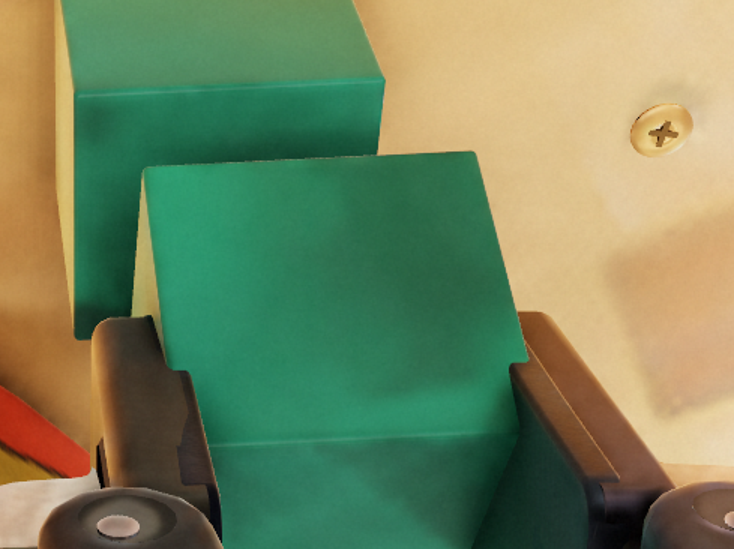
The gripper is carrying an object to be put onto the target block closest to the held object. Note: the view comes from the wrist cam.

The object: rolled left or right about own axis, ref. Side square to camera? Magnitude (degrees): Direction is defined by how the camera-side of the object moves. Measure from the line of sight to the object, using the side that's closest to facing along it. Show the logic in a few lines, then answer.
Across its leading end, its midline runs from (134, 265) to (446, 249)
Square to the camera, that would run from (136, 285) to (449, 228)
So it's rolled about 12° right
Answer: 12° right
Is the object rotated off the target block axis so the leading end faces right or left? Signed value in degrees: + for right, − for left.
4
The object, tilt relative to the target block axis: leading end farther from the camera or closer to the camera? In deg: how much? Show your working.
Leading end at (290, 257)
20 mm back along its center line: (322, 438)
If it were straight, that would be at (328, 389)
The difference has a component of 53.3 px farther from the camera
At about 8.77 px/mm, that's 53.3 / 8.77 = 6.1 mm
Its tail end leans asin(6.1 / 20) = 18° that way, so its leading end points closer to the camera
Answer: 18° closer
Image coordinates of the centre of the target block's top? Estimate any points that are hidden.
(223, 217)
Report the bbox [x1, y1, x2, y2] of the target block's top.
[72, 77, 389, 344]
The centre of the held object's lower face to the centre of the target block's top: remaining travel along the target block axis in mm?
9.3 mm
